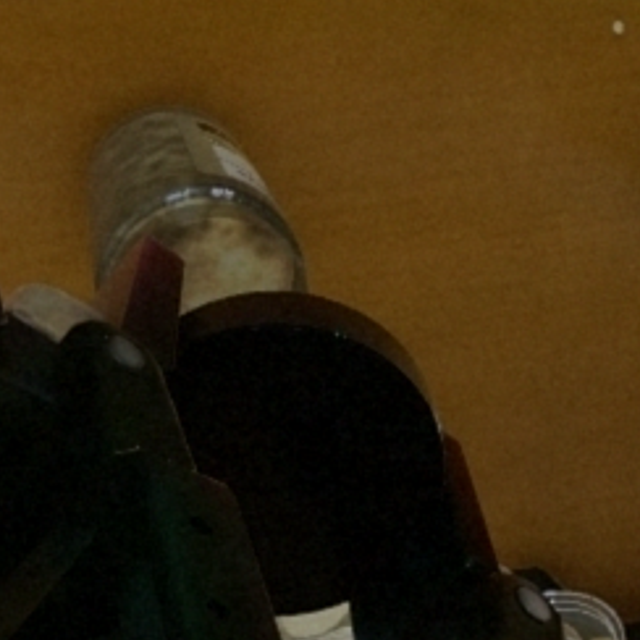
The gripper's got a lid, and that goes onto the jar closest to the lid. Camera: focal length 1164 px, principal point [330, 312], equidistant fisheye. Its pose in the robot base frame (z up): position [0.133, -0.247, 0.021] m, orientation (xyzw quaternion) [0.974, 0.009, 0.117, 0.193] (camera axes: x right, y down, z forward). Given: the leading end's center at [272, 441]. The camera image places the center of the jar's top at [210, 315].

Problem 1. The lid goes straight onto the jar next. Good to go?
No. Swing the lid's tail end 9.2° right, pivoting on its leading end. Shift the lid 2.3 mm left and 3.7 mm away from the camera. Then guide it straight on.

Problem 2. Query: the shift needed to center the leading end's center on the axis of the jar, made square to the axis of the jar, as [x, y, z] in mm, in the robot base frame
[-0.9, -4.2, 0.0]

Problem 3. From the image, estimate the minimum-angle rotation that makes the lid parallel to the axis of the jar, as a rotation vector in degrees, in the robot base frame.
[-1, 9, 0]

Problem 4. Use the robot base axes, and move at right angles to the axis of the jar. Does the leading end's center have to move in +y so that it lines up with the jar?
no

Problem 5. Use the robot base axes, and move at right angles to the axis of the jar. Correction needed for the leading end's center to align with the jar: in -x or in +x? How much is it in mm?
-x, 0.9 mm
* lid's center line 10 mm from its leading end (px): [274, 481]
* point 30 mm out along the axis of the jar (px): [236, 390]
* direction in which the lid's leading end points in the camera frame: [-0.06, -0.40, 0.92]
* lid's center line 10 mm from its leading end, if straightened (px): [287, 479]
